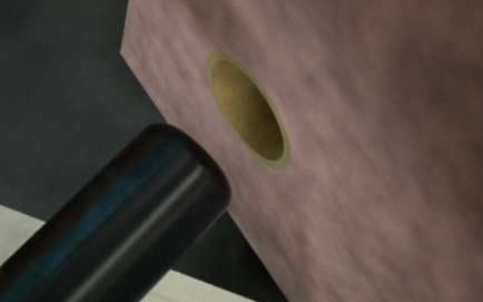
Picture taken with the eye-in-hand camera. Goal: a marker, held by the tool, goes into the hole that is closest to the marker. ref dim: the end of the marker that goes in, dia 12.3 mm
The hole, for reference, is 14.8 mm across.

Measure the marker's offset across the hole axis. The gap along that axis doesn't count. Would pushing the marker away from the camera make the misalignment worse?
No
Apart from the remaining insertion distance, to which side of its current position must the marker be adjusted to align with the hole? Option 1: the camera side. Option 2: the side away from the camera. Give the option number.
2
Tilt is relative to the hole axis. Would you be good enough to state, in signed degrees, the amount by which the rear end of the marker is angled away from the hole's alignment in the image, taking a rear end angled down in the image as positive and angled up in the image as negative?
+12°
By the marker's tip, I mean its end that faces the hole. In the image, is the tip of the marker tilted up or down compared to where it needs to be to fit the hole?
up
